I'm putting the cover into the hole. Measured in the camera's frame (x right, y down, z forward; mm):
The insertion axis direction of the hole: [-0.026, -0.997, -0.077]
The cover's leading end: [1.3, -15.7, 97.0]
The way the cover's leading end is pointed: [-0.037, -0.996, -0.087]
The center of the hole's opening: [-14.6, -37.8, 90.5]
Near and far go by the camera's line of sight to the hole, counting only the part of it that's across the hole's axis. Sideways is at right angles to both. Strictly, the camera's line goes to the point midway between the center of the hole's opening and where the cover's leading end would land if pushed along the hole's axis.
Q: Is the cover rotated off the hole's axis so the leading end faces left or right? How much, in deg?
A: 0.7° left
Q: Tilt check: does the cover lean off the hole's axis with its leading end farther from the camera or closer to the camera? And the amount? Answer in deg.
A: 0.5° closer
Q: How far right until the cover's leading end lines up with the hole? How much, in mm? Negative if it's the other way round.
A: -15.6
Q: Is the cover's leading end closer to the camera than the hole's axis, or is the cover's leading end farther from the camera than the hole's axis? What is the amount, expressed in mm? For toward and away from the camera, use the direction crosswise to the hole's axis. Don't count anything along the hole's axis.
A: 3.8 mm farther
